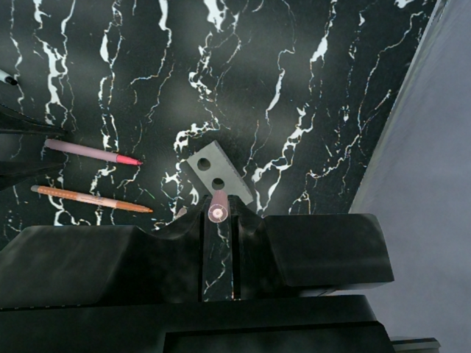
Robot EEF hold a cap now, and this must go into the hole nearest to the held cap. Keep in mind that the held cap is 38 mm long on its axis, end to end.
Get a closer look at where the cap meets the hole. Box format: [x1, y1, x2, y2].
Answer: [190, 140, 290, 240]
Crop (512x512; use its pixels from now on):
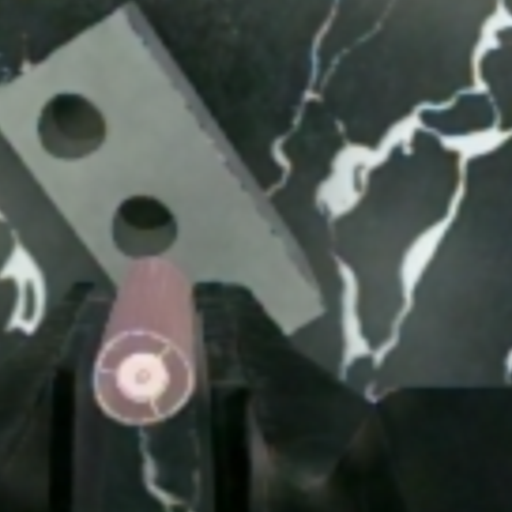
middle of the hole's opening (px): [143, 227]
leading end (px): [153, 291]
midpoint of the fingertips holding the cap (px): [150, 269]
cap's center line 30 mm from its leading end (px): [145, 354]
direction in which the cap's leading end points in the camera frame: [-0.05, -0.17, 0.98]
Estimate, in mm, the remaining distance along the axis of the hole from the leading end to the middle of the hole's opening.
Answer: Hard to tell at this size: roughly 28 to 49 mm. A closer look would settle it.
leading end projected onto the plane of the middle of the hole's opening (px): [161, 218]
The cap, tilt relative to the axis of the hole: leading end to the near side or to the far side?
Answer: far side
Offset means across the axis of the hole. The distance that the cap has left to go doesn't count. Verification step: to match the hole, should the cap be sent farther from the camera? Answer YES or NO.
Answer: YES
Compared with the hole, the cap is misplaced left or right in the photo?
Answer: Right
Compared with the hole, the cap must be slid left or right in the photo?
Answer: Left
